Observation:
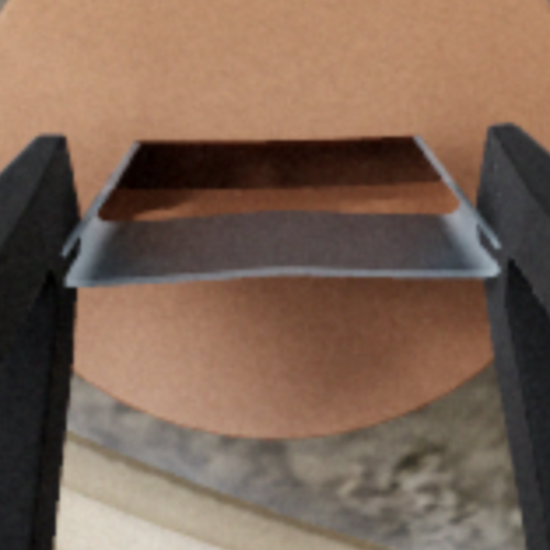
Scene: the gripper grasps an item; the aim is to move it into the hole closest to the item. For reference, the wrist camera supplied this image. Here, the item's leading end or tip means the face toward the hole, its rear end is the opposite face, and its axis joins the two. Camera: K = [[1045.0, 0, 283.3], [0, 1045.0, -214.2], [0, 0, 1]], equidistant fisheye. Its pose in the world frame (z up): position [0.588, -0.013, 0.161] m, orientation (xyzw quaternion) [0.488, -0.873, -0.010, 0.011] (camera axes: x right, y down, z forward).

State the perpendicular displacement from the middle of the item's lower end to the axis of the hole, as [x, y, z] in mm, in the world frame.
[-1.5, 0.9, 0.0]
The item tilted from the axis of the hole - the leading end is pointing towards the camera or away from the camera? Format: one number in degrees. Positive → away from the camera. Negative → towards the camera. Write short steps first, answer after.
Leading end at (277, 184)
20 mm back along its center line: (279, 229)
If it were straight, that would be at (278, 257)
The difference has a component of 26.8 px towards the camera
At about 8.34 px/mm, that's 26.8 / 8.34 = 3.2 mm
Its rear end leans asin(3.2 / 20) = 9° that way, so its leading end points away from the camera
Answer: 9
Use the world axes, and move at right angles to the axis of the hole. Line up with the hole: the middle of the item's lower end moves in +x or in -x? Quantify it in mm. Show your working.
Move right ≈ 0.0 mm, along [-0.52, -0.86, 0.00]
Move away from the camera ≈ 1.8 mm, along [-0.86, 0.52, 0.00]
x: 0.0 × -0.52 + 1.8 × -0.86 = -1.5 mm
Answer: 1.5 mm -x
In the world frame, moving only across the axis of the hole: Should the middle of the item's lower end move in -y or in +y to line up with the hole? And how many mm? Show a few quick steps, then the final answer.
Move right ≈ 0.0 mm, along [-0.52, -0.86, 0.00]
Move away from the camera ≈ 1.8 mm, along [-0.86, 0.52, 0.00]
y: 0.0 × -0.86 + 1.8 × 0.52 = 0.9 mm
Answer: 0.9 mm +y
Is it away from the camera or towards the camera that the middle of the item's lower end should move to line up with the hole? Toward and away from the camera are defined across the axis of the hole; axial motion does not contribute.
away
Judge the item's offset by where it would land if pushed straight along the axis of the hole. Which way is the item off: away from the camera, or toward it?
toward
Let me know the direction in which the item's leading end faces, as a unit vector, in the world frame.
[-0.13, 0.09, -0.99]
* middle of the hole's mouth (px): (277, 187)
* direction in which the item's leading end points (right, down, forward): [-0.02, 0.13, 0.99]
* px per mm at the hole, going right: 8.0
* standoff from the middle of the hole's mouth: 3.1 mm
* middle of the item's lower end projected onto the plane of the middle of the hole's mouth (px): (277, 174)
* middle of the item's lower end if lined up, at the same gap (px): (278, 196)
